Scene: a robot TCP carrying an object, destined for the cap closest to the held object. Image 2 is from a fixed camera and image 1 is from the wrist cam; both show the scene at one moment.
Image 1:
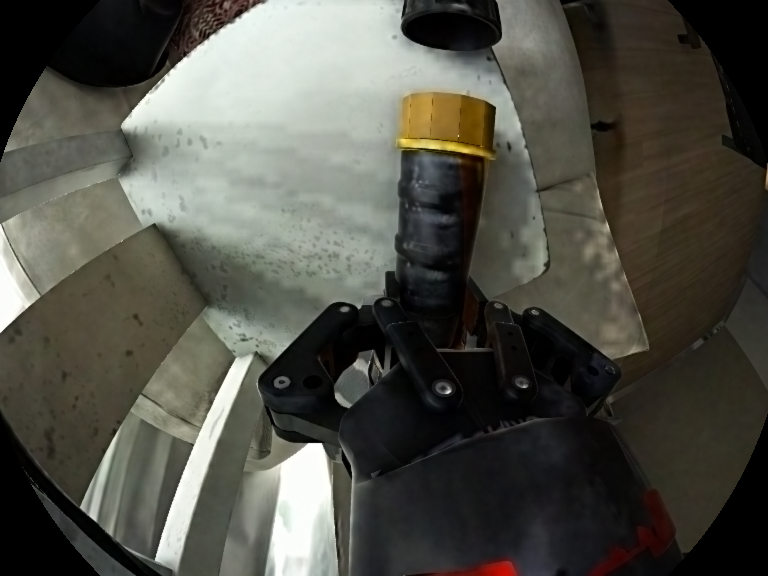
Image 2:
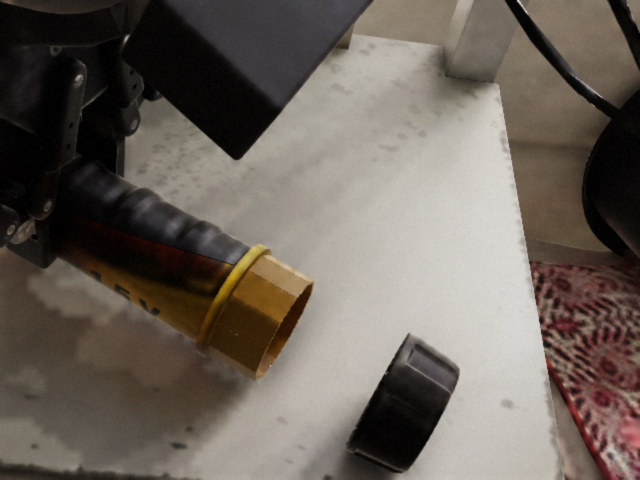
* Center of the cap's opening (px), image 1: [451, 33]
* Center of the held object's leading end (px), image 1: [449, 103]
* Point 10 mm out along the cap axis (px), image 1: [450, 48]
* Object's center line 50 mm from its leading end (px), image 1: [441, 198]
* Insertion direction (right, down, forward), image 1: [0.04, -0.90, -0.44]
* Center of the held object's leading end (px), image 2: [285, 330]
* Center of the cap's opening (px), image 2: [376, 389]
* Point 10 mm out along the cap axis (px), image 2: [354, 376]
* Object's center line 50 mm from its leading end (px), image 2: [179, 269]
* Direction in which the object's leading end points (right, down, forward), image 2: [0.86, 0.48, -0.15]
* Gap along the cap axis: 42.7 mm
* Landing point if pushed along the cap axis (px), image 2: [379, 384]
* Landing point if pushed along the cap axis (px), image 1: [451, 30]
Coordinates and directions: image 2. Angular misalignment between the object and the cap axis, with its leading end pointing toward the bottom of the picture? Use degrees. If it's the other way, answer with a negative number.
0
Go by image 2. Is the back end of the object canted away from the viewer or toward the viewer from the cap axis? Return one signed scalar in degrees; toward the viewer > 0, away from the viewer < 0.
-1
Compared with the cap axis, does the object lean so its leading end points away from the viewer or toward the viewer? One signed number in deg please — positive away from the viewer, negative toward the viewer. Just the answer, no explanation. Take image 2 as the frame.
-1
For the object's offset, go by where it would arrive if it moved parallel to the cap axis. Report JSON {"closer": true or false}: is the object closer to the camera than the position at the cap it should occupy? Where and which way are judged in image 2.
{"closer": true}
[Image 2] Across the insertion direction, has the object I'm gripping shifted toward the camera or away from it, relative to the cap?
It has shifted toward the camera.
